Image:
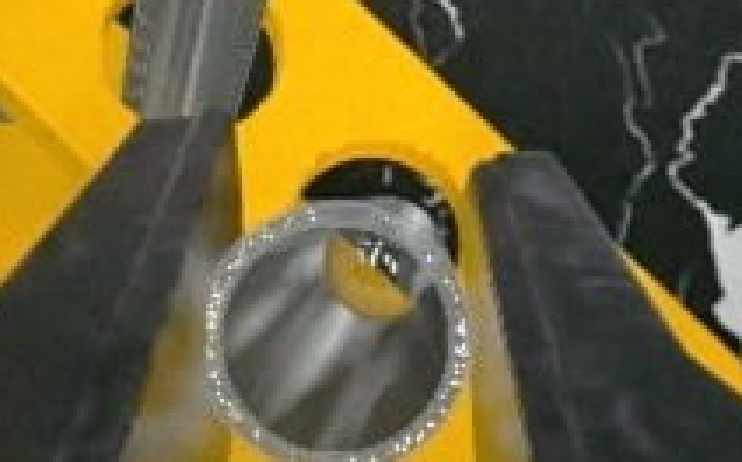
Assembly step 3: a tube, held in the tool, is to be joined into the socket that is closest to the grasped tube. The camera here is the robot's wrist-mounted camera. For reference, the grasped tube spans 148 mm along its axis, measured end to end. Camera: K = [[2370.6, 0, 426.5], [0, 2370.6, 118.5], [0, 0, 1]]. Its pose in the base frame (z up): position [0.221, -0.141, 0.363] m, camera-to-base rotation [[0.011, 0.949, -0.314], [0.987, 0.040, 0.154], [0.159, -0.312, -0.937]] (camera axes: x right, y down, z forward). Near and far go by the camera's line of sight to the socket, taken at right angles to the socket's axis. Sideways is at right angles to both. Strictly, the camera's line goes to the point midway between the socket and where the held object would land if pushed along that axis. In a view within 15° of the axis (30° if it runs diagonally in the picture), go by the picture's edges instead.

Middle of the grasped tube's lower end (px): [382, 260]
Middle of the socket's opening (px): [381, 226]
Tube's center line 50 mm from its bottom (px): [373, 275]
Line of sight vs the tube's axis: 2 degrees
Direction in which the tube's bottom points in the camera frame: [0.00, 0.03, 1.00]
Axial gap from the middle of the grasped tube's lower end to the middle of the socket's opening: 3.5 mm
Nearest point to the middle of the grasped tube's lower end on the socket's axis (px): [385, 218]
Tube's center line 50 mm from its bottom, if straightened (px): [454, 130]
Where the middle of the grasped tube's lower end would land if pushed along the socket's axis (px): [378, 267]
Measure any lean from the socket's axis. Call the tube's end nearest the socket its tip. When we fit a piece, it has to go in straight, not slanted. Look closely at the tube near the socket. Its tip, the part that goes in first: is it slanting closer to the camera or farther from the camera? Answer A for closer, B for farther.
B
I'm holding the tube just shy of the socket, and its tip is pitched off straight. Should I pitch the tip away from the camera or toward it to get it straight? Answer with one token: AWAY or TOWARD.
TOWARD
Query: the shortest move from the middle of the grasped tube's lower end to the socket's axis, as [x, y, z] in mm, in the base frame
[-5.2, 0.4, 0.0]
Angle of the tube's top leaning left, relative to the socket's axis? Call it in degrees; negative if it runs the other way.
0
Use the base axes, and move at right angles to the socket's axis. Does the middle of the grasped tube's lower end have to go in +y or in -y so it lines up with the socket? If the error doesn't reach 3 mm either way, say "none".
none
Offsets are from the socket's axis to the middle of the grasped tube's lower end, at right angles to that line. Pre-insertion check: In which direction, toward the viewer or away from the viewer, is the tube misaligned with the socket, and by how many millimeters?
Toward the viewer, 4.8 mm
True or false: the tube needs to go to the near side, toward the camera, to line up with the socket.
False
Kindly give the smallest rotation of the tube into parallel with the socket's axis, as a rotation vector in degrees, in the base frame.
[-9, -17, 0]
